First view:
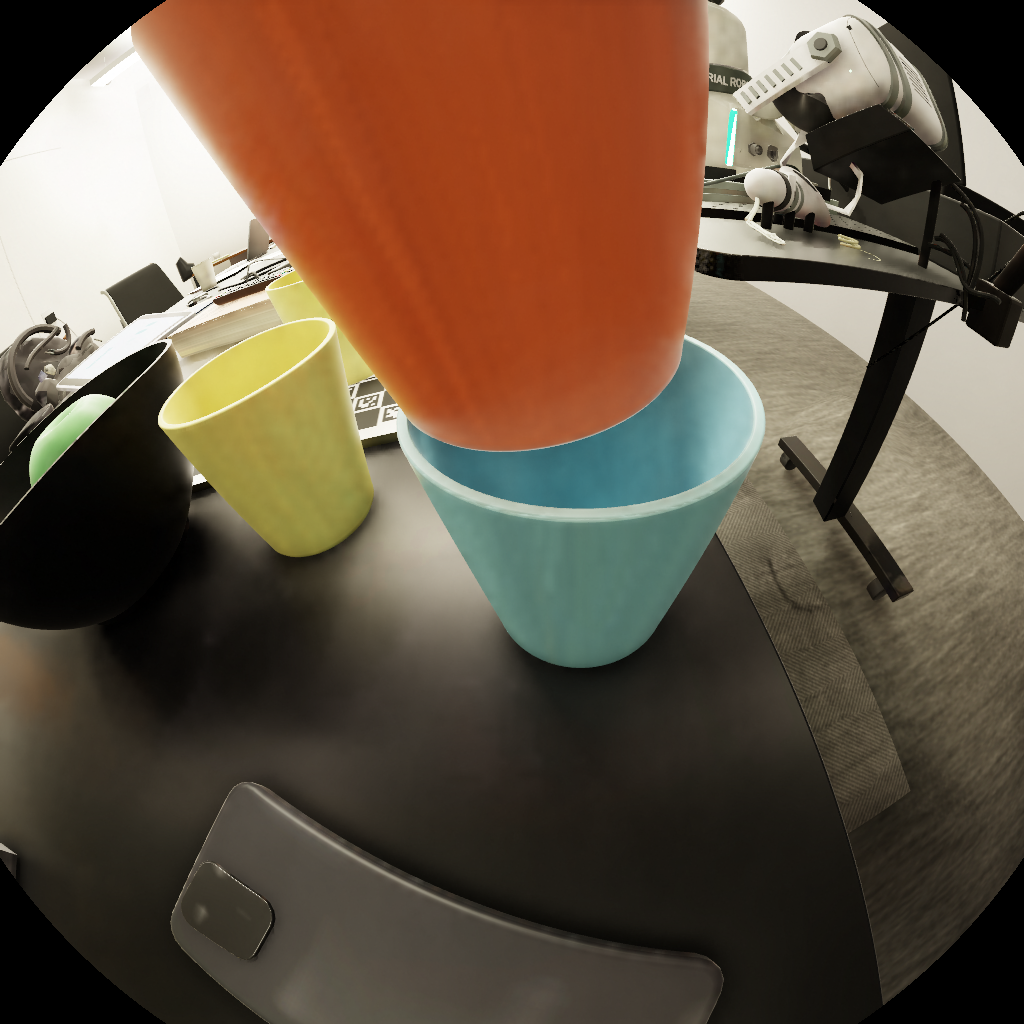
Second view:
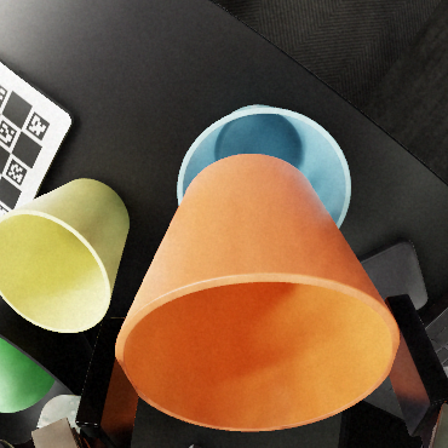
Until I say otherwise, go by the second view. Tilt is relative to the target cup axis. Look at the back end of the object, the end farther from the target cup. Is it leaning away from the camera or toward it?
Away
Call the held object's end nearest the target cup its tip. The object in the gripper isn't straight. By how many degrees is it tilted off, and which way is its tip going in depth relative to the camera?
10°, tip toward the camera
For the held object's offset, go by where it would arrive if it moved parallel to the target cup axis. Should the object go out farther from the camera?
No
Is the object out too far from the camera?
Yes
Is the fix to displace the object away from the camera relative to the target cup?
No
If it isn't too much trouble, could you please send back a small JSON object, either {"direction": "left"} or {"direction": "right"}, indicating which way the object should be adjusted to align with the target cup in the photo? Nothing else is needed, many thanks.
{"direction": "right"}
